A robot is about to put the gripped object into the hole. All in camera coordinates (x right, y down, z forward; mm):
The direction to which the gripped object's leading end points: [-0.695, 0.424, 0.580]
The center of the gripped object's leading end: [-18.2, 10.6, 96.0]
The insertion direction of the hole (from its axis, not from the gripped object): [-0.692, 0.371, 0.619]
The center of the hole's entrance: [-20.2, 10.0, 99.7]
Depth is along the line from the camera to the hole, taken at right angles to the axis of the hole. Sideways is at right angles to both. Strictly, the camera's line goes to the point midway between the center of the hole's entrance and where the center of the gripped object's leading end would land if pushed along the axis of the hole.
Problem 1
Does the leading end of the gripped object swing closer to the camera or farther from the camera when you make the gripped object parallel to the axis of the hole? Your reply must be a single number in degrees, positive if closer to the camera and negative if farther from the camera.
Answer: -3

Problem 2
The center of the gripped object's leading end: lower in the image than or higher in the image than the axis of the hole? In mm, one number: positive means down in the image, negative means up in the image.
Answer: 1

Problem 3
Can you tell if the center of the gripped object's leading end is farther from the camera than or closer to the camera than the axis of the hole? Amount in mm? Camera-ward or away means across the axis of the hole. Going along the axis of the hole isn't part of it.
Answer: 2 mm closer

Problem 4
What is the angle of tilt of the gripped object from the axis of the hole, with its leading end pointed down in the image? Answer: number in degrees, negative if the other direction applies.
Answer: 3
